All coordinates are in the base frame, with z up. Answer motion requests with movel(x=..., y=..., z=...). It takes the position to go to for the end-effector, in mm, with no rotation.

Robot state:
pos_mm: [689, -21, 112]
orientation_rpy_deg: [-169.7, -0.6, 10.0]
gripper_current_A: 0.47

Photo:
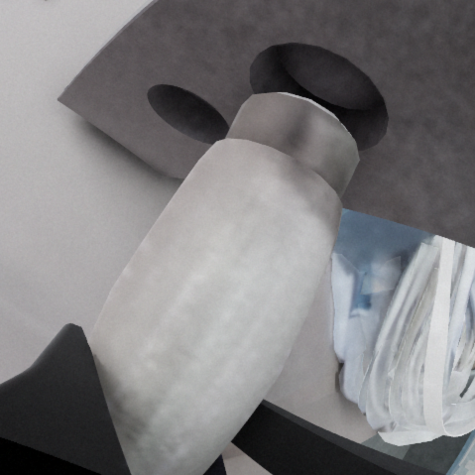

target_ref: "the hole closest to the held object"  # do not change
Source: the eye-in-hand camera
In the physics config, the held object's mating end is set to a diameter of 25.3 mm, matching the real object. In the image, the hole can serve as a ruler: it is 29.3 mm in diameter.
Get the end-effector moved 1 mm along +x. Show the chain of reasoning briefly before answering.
Now at [689, -21, 112]
Move by [1, 0, 0]
x: 689 + 1 = 690
y: -21 + 0 = -21
z: 112 + 0 = 112
Final answer: movel(x=690, y=-21, z=112)
